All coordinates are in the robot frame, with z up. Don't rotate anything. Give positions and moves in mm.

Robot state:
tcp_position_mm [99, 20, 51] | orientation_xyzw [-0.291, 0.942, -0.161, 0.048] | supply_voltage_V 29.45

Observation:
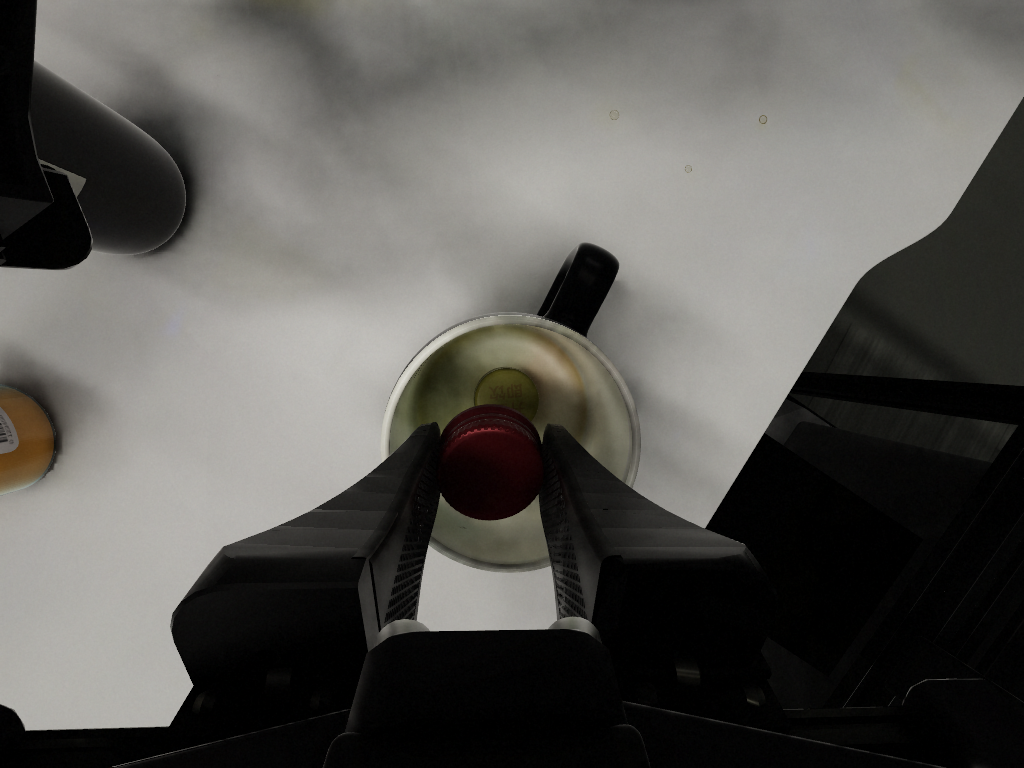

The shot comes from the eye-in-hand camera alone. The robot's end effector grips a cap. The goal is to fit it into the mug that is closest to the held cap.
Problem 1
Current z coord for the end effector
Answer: 51 mm
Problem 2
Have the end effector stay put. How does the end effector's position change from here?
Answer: [0, 0, 0]
